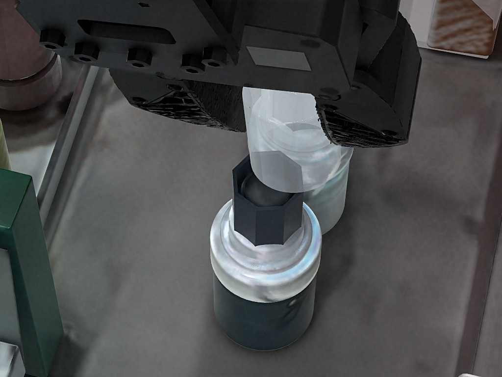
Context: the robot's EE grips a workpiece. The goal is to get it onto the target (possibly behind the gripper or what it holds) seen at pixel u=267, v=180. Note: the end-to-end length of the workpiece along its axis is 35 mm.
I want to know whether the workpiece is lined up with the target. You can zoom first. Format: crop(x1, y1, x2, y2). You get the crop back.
crop(170, 20, 380, 230)
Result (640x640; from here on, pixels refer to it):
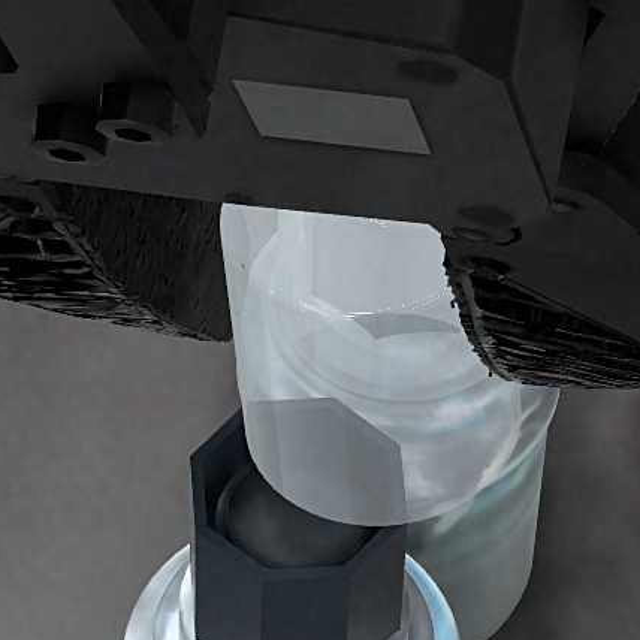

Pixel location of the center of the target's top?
[298, 487]

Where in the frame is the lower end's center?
[383, 417]

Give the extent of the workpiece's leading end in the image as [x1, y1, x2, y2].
[245, 313, 521, 525]

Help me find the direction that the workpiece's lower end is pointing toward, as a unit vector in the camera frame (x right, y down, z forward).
[0.08, 0.62, 0.78]

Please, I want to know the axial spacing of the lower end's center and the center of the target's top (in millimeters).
5 mm

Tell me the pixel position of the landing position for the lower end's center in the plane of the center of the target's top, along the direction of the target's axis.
[381, 439]

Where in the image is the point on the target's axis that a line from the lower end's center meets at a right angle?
[298, 465]

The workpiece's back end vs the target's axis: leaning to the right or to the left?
Left

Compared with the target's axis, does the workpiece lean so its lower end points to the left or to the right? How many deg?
Right, 5 deg

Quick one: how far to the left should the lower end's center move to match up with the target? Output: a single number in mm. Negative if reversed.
9

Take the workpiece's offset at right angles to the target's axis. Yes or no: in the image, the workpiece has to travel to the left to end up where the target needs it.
Yes

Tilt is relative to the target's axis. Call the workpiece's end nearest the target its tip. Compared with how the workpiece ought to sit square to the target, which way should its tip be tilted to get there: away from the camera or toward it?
Away from the camera

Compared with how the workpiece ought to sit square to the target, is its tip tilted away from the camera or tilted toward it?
Toward it

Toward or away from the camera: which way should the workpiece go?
Toward the camera

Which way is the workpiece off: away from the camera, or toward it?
away
